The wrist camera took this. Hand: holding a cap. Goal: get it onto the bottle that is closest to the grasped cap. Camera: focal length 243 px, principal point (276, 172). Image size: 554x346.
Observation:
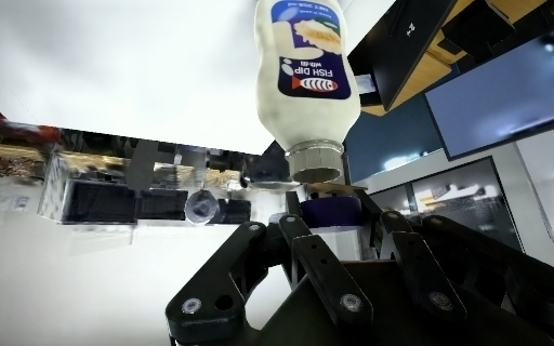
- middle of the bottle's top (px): (316, 176)
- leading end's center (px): (327, 203)
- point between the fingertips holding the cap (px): (323, 202)
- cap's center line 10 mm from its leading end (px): (328, 219)
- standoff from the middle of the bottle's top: 19.1 mm
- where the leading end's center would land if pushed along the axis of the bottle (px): (324, 175)
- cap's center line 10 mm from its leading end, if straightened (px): (328, 219)
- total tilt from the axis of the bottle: 0°
